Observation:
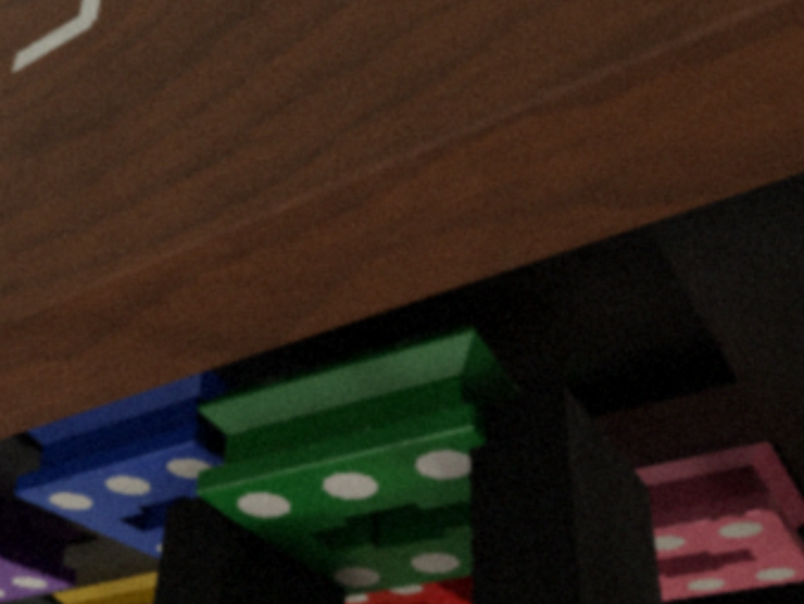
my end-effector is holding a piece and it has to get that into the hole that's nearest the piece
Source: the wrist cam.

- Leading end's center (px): (397, 420)
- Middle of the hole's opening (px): (540, 354)
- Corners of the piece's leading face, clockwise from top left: (212, 384), (469, 309), (567, 453), (345, 501)
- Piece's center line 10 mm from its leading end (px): (395, 517)
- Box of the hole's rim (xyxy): [324, 215, 740, 448]
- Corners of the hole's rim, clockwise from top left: (324, 323), (642, 215), (740, 382), (471, 448)
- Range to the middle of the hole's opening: 9.4 cm
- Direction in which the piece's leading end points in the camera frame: [0.04, -0.87, 0.49]
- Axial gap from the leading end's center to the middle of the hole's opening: 4.8 mm
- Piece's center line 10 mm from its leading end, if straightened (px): (396, 520)
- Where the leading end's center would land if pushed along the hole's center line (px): (398, 375)
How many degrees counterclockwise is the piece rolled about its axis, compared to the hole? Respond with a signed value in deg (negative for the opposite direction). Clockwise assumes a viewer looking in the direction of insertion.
-4.3
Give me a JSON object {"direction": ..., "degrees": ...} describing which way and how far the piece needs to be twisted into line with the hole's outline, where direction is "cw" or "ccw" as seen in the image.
{"direction": "ccw", "degrees": 4.3}
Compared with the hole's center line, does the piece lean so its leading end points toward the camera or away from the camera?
Away
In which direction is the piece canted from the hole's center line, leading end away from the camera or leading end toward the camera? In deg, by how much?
Away, 4.3°
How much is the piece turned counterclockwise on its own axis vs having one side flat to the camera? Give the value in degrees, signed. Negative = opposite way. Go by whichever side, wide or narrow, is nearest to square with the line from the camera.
26.7
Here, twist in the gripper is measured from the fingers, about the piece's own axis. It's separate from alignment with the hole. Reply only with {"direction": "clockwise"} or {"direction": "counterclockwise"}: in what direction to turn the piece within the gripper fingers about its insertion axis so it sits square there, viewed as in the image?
{"direction": "counterclockwise"}
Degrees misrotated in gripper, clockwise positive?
+5.3°
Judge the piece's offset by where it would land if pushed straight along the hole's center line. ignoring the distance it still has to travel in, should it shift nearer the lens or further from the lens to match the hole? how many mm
nearer the lens, 2.8 mm
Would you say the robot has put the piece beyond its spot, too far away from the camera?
Yes
